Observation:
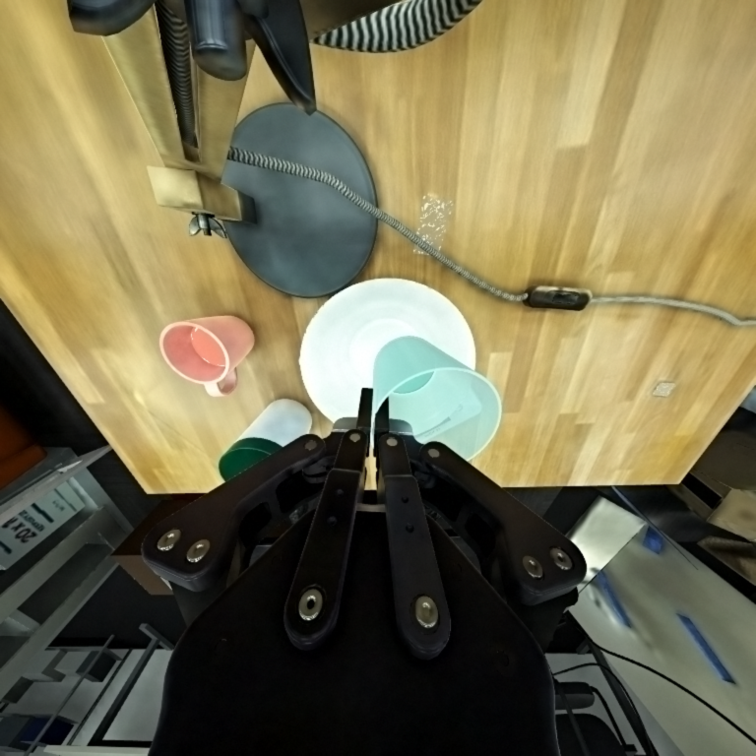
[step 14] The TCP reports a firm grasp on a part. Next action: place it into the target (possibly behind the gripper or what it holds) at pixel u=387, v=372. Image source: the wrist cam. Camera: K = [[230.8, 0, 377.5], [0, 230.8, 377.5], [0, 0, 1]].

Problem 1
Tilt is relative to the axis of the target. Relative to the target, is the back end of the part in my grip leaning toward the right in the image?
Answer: Yes
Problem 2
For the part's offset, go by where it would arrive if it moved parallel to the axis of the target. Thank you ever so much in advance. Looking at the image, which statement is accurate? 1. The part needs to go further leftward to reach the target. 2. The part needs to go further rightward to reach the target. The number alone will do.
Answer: 1
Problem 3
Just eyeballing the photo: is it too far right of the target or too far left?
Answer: It's too far right.
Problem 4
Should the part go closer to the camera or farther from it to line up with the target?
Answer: Farther
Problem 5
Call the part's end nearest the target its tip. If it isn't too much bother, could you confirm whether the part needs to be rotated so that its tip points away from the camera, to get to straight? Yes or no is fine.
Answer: Yes
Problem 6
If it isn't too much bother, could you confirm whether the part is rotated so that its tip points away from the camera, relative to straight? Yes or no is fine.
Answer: No
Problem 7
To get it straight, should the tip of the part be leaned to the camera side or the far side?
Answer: Lean it 3° to the far side.
